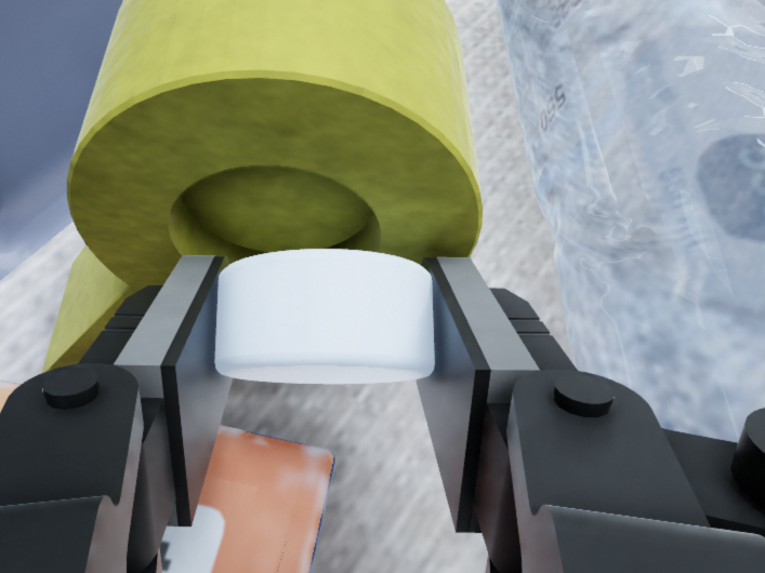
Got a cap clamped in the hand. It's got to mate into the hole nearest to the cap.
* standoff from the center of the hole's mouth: 6 mm
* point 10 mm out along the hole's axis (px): (270, 293)
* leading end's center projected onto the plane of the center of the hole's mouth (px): (325, 241)
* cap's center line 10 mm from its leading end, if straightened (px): (322, 335)
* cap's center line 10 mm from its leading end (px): (324, 342)
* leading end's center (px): (324, 276)
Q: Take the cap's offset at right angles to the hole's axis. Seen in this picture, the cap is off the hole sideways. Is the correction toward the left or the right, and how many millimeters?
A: Toward the left, 8 mm
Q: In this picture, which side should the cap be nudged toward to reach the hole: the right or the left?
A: It should be nudged toward the left.
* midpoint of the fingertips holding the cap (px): (323, 329)
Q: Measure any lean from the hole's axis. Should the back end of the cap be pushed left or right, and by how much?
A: Left, 2.5°
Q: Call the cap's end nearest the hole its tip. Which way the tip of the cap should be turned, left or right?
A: It should be turned to the right.
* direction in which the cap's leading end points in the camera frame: [0.01, -0.98, 0.21]
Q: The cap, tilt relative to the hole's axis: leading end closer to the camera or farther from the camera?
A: closer
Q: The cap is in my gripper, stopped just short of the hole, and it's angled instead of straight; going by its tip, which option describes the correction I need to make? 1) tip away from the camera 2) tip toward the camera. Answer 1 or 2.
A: 1
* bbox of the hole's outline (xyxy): [168, 165, 380, 294]
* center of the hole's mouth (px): (274, 239)
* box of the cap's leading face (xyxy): [218, 245, 431, 298]
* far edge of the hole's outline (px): (274, 294)
